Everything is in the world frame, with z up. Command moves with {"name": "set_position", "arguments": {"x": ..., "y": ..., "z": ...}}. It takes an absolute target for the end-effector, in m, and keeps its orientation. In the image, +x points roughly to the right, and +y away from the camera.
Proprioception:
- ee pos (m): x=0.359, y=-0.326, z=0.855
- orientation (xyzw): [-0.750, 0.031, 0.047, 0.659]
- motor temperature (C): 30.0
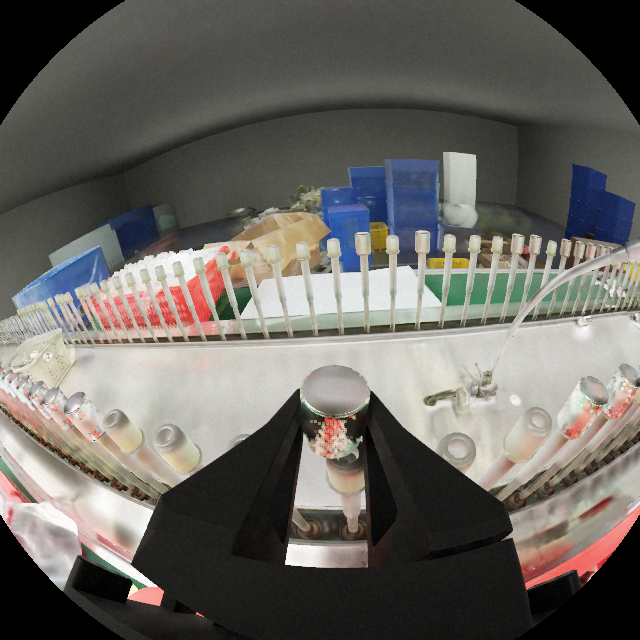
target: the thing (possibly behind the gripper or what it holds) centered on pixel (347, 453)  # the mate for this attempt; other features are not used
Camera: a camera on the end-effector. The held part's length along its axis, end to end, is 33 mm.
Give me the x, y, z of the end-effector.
x=0.359, y=-0.326, z=0.855
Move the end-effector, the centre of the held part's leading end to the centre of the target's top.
{"name": "set_position", "arguments": {"x": 0.365, "y": -0.334, "z": 0.851}}
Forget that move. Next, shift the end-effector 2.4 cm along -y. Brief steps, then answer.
Now at x=0.359, y=-0.326, z=0.855
Move by x=0.000, y=-0.024, z=0.000
x: 0.359 + 0.000 = 0.359
y: -0.326 - 0.024 = -0.350
z: 0.855 + 0.000 = 0.855
So: {"name": "set_position", "arguments": {"x": 0.359, "y": -0.350, "z": 0.855}}
